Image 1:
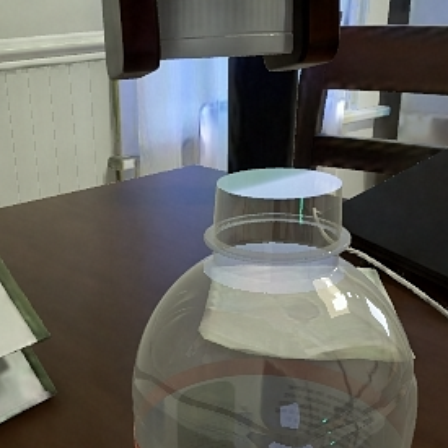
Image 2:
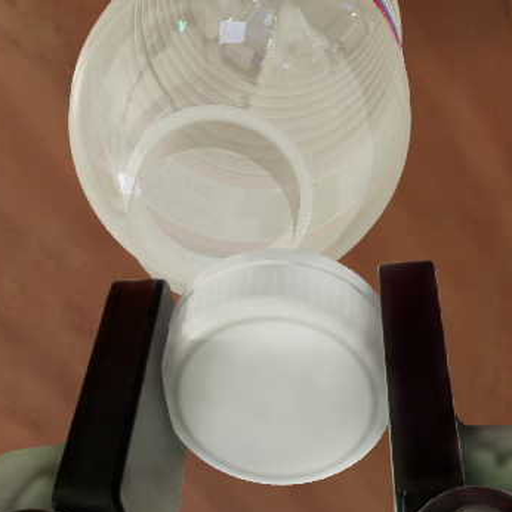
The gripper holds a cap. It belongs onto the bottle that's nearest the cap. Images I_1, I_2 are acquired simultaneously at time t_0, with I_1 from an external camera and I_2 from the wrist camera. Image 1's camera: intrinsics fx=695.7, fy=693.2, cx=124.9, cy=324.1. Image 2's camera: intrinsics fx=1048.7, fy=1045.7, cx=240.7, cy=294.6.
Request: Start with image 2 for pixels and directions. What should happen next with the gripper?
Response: Swing the cap's back end 4.1° to the near side, pivoting on its leading end. Shift the cap 1.27 cm left and 0.31 cm to the near side. Then guide it straight on.
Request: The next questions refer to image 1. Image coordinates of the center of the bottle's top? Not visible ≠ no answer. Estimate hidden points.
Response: (278, 182)
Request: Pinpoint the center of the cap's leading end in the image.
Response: (215, 56)
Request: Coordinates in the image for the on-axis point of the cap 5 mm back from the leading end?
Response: (215, 28)
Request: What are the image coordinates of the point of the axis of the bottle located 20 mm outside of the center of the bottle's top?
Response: (283, 76)
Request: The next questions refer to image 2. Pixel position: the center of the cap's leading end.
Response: (281, 345)
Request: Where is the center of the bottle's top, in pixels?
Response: (209, 227)
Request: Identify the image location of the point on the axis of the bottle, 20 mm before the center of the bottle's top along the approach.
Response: (190, 290)
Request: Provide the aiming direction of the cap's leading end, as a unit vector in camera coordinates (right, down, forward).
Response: [0.09, -0.53, 0.84]
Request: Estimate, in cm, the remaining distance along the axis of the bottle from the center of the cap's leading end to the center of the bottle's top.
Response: 2.38 cm
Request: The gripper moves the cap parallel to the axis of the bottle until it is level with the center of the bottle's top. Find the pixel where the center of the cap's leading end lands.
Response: (290, 263)
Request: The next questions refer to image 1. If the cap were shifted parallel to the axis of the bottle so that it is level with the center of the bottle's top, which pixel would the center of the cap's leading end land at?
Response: (214, 179)
